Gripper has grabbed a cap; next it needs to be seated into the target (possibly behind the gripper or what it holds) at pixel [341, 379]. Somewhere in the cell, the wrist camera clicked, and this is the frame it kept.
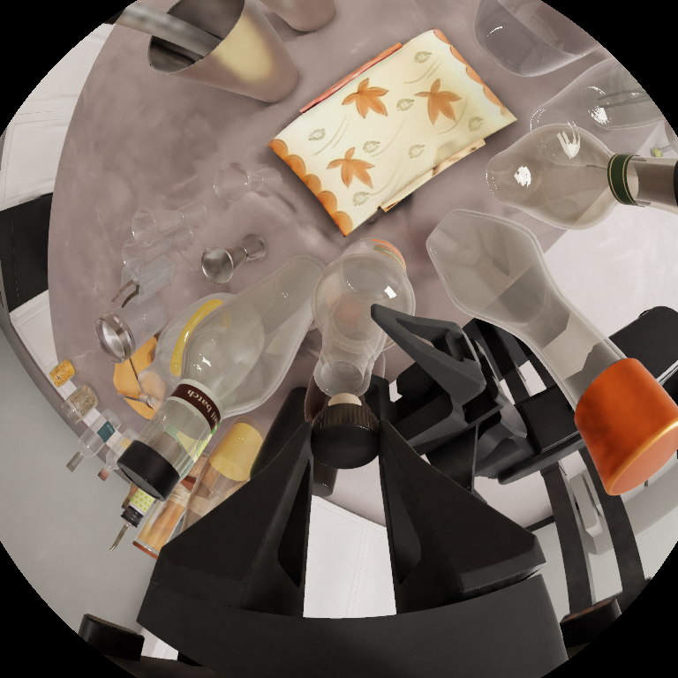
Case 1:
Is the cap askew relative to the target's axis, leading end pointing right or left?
Left

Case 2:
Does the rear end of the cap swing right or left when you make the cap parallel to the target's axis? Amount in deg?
10° left

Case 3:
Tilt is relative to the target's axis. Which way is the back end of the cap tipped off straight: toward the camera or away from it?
The back end is tipped toward the camera.

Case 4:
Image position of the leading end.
[344, 404]

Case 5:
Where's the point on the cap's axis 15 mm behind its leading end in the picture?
[345, 427]

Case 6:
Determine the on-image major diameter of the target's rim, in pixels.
44

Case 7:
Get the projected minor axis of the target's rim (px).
33

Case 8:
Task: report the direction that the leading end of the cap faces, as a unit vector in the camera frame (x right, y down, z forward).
[0.00, -0.44, 0.90]

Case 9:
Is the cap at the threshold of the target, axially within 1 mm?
No

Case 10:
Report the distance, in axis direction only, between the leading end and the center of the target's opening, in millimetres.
19

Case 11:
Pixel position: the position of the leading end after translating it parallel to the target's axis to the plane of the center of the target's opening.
[350, 379]
